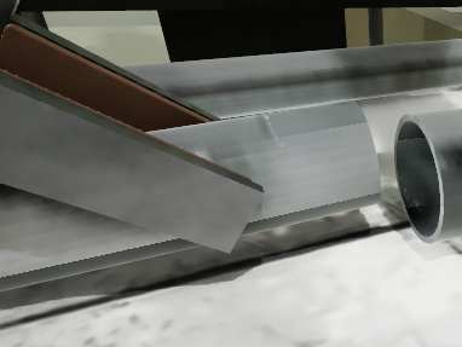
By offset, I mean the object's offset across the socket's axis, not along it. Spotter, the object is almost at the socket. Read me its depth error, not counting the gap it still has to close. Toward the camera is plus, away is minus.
-10.3 mm

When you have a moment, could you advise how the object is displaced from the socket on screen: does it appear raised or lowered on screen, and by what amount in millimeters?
Raised, 8.8 mm

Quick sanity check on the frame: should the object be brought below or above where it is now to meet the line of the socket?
Below

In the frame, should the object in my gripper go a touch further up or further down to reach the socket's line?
down

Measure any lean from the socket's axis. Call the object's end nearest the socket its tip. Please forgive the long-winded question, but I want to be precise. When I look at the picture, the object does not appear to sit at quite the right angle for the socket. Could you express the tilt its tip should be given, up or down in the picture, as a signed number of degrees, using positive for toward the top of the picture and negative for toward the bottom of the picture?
-2°

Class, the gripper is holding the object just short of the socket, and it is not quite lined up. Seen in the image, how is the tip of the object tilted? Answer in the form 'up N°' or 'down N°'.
up 2°

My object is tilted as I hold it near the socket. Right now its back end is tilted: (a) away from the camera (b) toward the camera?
a

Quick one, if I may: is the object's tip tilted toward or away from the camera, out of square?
Toward

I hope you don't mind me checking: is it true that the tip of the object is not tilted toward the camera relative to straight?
No
